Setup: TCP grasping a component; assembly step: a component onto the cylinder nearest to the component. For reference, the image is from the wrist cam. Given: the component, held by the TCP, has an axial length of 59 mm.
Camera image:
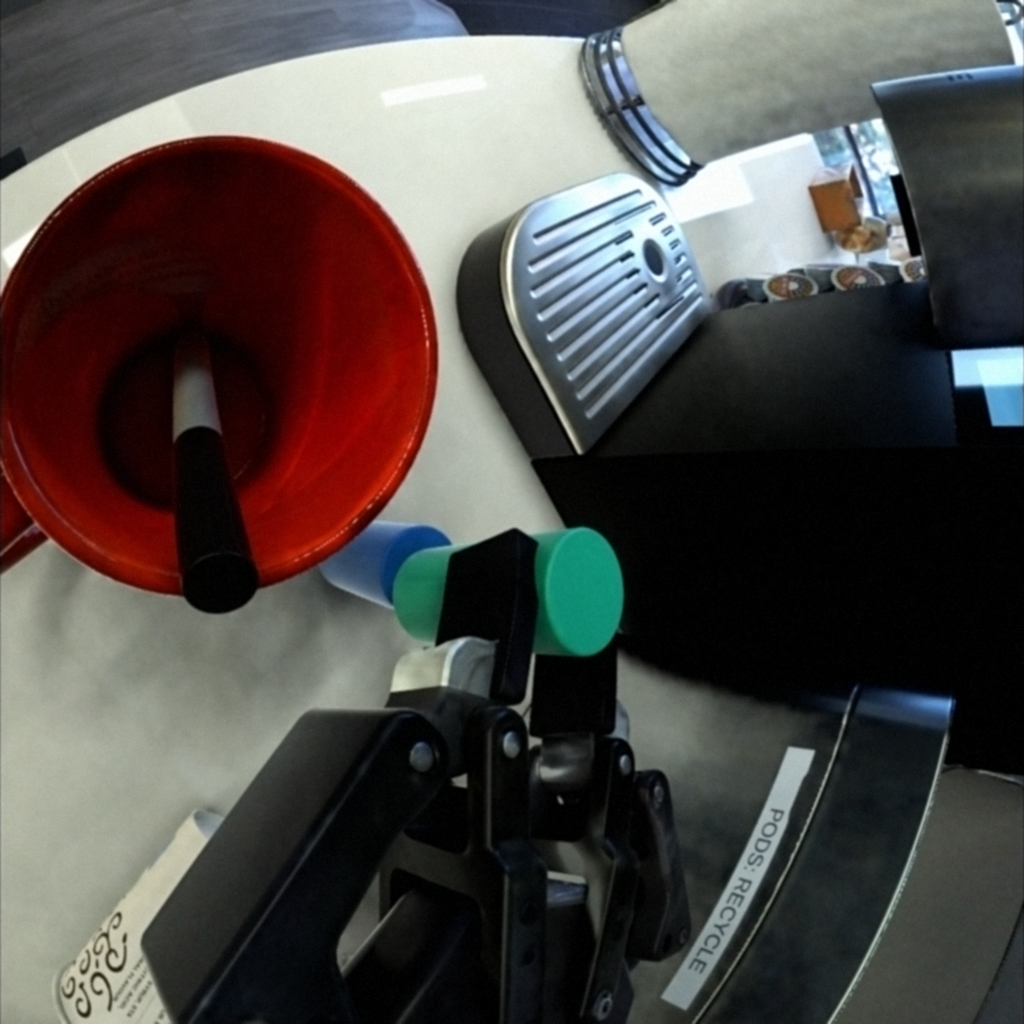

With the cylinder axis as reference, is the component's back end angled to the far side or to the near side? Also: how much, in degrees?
Far side, 1 deg
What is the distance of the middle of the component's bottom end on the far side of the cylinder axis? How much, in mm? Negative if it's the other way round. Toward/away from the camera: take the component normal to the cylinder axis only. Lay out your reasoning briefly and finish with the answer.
Leading end at [432, 596], cylinder at [422, 571]
Gap along the axis ≈ 9.5 mm
Pushed straight on, it lands at [416, 591]
Its miss has a component of 0.4 px to the near side
Scale that way ≈ 2.63 px/mm
Offset = 0.4 / 2.63 = 0.2 mm
=> -0.2
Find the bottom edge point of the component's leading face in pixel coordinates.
[425, 643]
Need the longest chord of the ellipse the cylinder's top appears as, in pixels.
91 px
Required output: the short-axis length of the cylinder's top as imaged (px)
76 px
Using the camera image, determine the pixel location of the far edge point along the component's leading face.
[468, 605]
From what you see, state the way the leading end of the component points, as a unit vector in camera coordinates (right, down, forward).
[-0.71, 0.13, 0.69]
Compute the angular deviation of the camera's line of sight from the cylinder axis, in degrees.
32 deg
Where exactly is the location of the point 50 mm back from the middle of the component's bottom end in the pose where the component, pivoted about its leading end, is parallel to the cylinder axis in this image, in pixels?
[550, 629]
